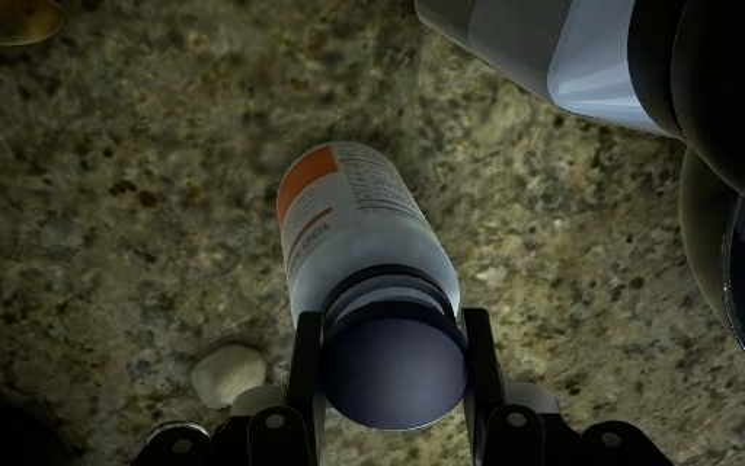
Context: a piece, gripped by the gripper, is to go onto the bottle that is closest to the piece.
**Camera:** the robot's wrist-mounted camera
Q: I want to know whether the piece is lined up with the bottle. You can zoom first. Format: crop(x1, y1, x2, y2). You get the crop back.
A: crop(290, 220, 510, 440)
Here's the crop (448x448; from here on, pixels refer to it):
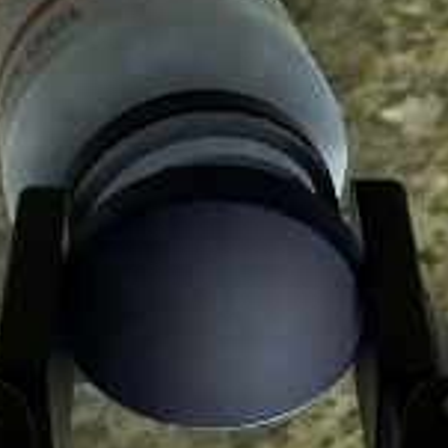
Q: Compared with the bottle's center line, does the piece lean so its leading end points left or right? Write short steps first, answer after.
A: Leading end at (213,286)
10 mm back along its center line: (214,340)
If it were straight, that would be at (230,335)
The difference has a component of 16.7 px left
At about 8.27 px/mm, that's 16.7 / 8.27 = 2.0 mm
Its rear end leans asin(2.0 / 10) = 12° that way, so its leading end points right
So: right
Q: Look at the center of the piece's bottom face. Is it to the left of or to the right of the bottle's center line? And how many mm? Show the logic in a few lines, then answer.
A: Leading end at (213,286), bottle at (210,263)
Gap along the axis ≈ 4.5 mm
Pushed straight on, it lands at (206,265)
Its miss has a component of 4.8 px left
Scale that way ≈ 7.7 px/mm
Offset = 4.8 / 7.7 = 0.6 mm
So: left, 0.6 mm
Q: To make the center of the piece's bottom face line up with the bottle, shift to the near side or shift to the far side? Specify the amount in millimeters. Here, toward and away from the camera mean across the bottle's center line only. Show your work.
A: Leading end at (213,286), bottle at (210,263)
Gap along the axis ≈ 4.5 mm
Pushed straight on, it lands at (206,265)
Its miss has a component of 0.0 px to the far side
Scale that way ≈ 6.2 px/mm
Offset = 0.0 / 6.2 = 0.0 mm
So: 0.0 mm
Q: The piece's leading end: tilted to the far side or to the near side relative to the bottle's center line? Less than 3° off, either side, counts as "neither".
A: neither
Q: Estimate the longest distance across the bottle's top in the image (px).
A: 255 px
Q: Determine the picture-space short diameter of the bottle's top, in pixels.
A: 204 px
